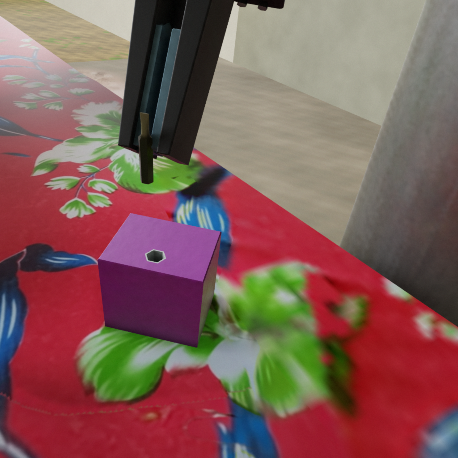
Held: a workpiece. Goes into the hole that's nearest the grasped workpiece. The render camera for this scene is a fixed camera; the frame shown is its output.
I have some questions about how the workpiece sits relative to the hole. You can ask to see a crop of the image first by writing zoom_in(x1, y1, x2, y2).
zoom_in(50, 110, 270, 330)
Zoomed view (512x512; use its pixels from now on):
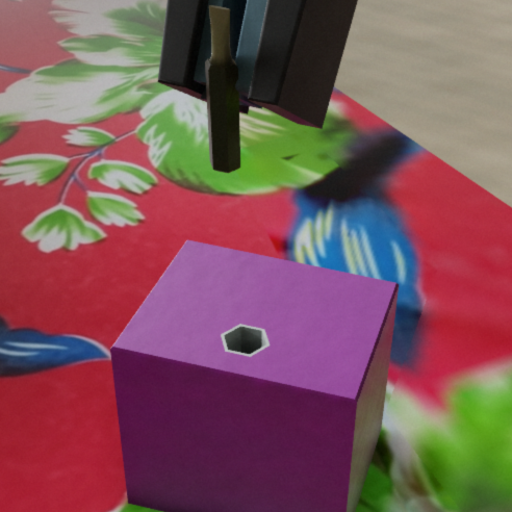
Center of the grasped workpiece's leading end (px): [225, 166]
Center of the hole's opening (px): [245, 340]
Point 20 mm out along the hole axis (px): [245, 243]
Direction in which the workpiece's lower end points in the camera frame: [-0.10, 0.75, 0.65]
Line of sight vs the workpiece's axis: 55°
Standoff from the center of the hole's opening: 34 mm
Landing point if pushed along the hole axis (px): [228, 340]
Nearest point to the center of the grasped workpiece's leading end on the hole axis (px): [244, 166]
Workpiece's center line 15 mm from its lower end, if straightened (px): [223, 72]
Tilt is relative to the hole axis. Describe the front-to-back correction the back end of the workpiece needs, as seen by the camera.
Leaning away from the camera
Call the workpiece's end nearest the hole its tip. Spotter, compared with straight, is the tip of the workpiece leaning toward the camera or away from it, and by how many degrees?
Away from the camera, 4°
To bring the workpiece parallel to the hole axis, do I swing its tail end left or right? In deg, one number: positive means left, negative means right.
-1
